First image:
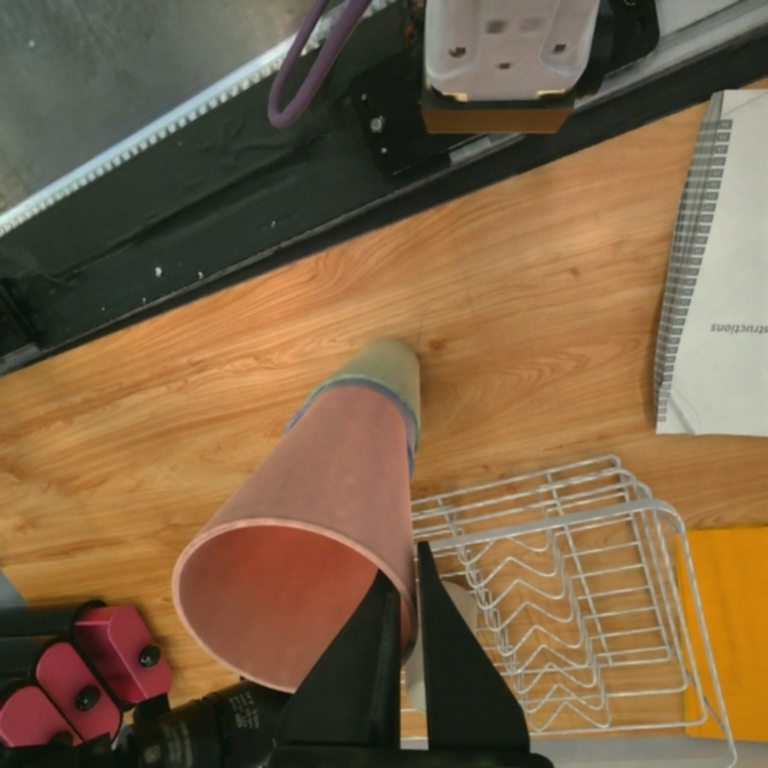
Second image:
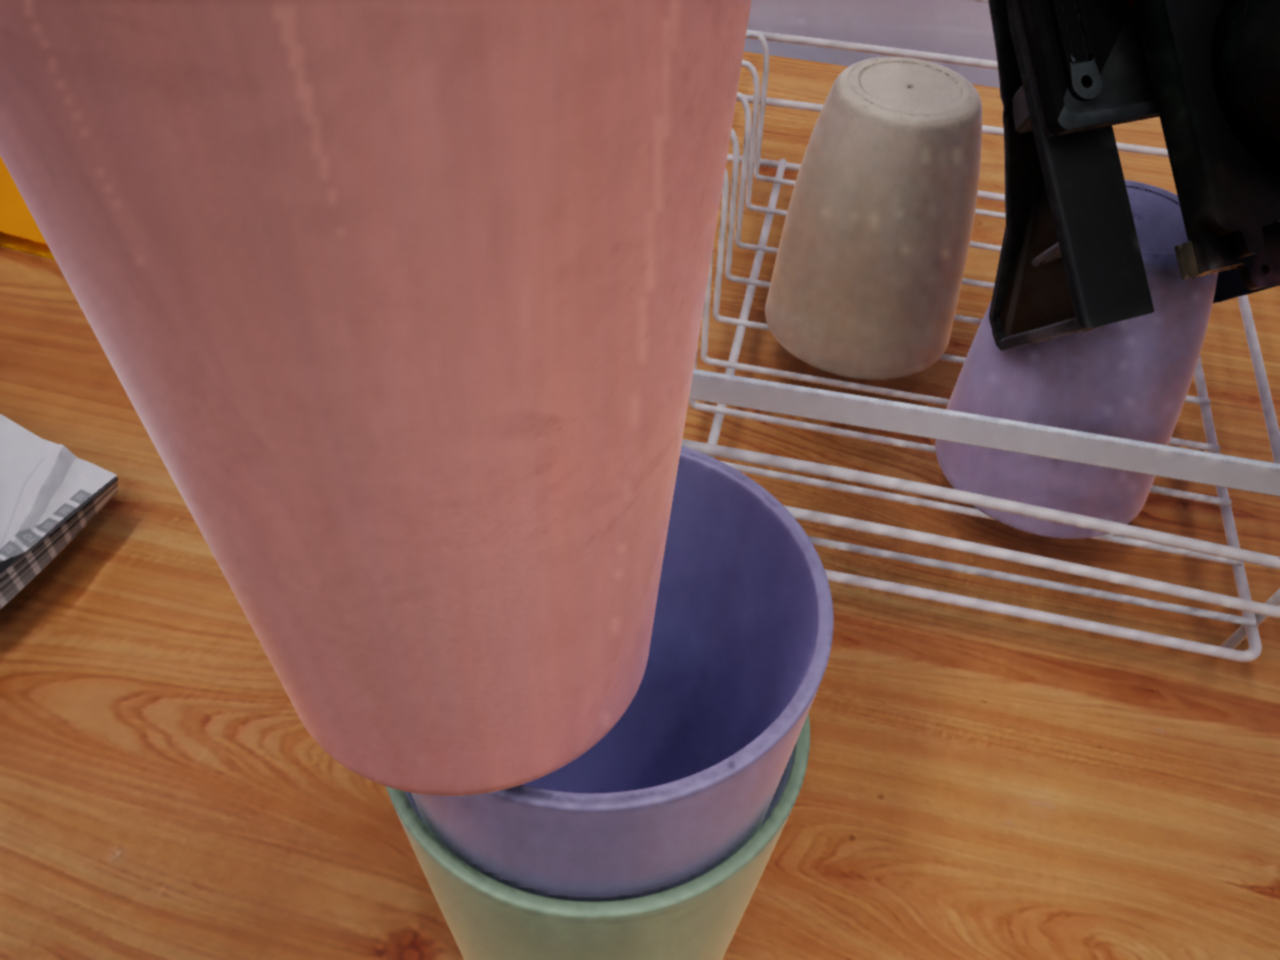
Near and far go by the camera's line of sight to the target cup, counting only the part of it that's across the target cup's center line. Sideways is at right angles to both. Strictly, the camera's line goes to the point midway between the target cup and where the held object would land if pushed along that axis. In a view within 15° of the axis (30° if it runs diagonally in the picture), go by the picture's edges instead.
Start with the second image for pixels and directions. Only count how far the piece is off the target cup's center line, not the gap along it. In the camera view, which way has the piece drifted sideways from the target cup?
To the left
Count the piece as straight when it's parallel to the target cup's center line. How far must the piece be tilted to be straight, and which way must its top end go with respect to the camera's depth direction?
3 degrees, top end toward the camera
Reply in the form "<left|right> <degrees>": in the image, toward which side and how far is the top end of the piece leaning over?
left 2
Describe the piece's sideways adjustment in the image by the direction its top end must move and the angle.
Right, 2°
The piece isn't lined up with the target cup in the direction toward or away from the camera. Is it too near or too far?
Too near
